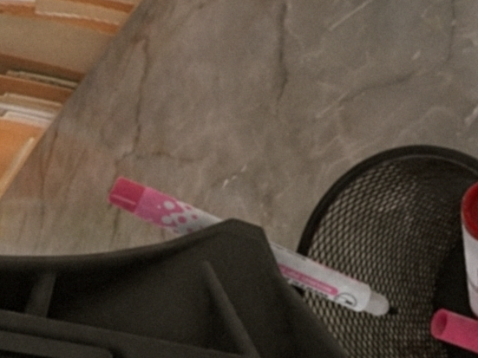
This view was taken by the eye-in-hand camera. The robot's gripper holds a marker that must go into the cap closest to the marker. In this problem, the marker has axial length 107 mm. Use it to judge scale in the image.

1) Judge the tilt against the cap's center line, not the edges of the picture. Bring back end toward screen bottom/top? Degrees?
Toward screen bottom, 4°
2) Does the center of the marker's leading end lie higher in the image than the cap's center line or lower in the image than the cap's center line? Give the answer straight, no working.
Lower
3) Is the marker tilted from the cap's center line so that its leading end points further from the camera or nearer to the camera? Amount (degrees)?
1° further
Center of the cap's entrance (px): (439, 323)
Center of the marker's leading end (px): (398, 313)
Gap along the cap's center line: 17.4 mm
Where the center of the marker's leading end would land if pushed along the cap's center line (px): (438, 327)
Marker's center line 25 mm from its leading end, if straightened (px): (337, 292)
